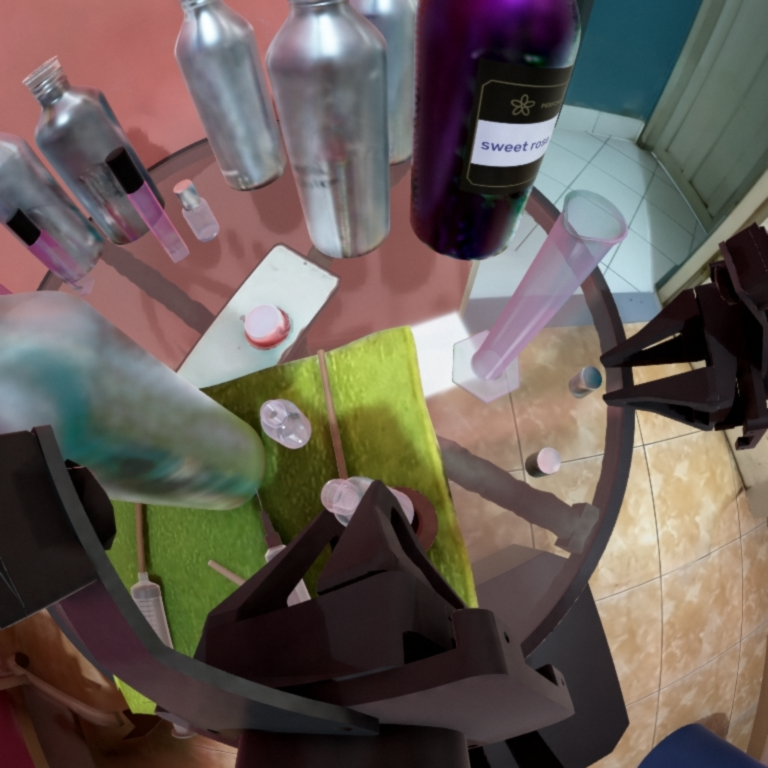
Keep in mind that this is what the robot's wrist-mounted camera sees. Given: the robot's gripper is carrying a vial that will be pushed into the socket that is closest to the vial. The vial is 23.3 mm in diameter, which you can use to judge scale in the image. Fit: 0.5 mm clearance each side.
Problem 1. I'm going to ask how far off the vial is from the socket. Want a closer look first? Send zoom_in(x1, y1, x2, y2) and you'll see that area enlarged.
zoom_in(290, 410, 480, 600)
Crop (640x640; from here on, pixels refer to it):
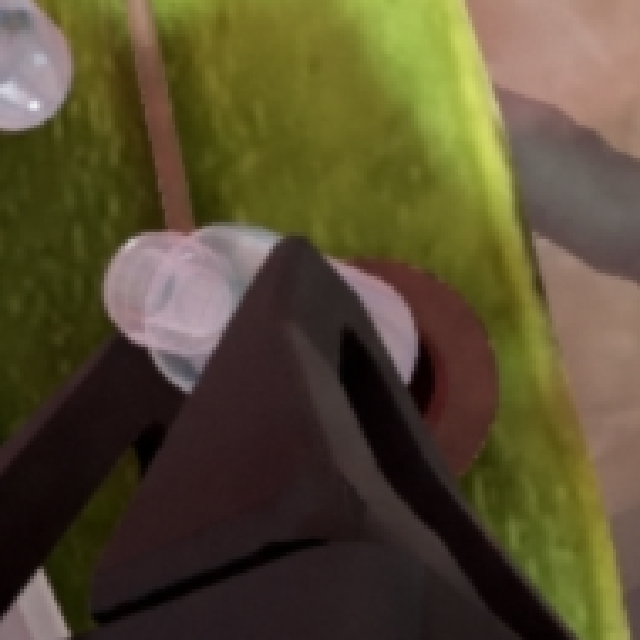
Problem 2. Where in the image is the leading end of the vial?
(351, 351)
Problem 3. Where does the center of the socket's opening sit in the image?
(367, 386)
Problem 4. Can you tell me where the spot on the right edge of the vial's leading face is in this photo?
(421, 345)
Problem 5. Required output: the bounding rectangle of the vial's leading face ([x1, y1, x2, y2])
[285, 279, 420, 426]
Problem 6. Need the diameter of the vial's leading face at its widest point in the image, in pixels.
150 px
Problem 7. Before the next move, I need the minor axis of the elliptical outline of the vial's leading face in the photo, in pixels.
132 px
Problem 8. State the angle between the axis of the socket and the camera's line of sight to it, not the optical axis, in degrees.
2.6°
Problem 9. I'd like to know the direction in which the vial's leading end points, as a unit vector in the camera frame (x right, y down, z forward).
[0.48, 0.43, 0.76]
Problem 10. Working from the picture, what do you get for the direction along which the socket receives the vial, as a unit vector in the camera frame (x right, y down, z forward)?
[0.02, 0.33, 0.94]
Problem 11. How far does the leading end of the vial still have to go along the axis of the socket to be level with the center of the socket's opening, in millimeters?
Hard to tell when looking along the axis: roughly 4 to 25 mm. A look from the side would help.
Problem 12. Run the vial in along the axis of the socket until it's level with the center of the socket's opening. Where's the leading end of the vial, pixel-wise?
(351, 351)
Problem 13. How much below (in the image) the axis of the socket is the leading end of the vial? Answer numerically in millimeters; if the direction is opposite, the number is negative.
-5.6
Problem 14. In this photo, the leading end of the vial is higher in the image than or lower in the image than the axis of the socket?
Higher
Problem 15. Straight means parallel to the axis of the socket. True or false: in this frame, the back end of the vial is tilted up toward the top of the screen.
True
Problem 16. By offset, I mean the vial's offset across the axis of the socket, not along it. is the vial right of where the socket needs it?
no
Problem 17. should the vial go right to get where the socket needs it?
yes
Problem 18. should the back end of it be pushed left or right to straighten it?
right
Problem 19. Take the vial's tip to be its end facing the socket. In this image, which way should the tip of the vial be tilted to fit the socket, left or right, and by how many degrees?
Left, 27.4 degrees
